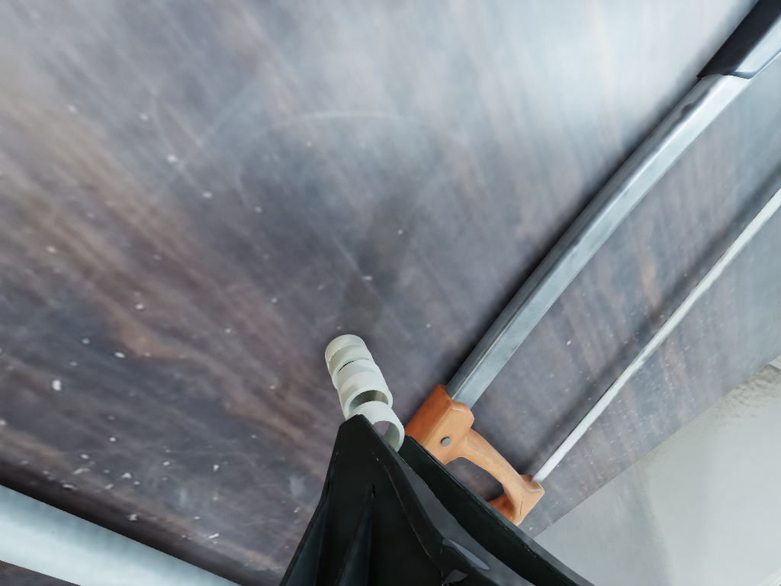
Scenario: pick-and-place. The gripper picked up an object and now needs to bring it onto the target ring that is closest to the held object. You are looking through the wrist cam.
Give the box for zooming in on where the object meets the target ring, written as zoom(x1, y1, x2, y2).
zoom(300, 350, 420, 470)
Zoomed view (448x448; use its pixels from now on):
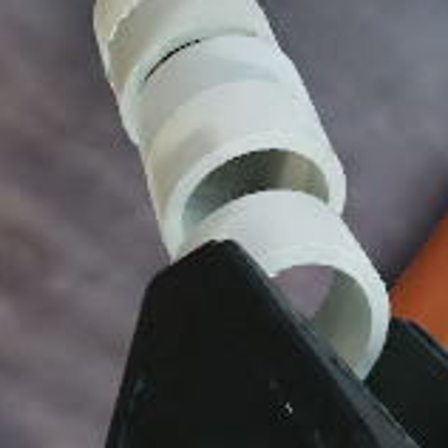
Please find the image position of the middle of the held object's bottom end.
(259, 279)
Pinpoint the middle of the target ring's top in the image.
(256, 211)
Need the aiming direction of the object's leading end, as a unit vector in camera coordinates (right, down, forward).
[-0.36, -0.27, 0.89]
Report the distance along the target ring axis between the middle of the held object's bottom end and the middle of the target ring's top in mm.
9 mm
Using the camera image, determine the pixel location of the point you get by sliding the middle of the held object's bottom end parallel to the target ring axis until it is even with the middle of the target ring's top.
(237, 217)
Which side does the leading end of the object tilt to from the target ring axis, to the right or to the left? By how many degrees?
6° left
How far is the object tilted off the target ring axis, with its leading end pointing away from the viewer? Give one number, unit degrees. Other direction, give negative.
7
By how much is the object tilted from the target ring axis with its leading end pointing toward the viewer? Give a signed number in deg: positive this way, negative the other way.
-7
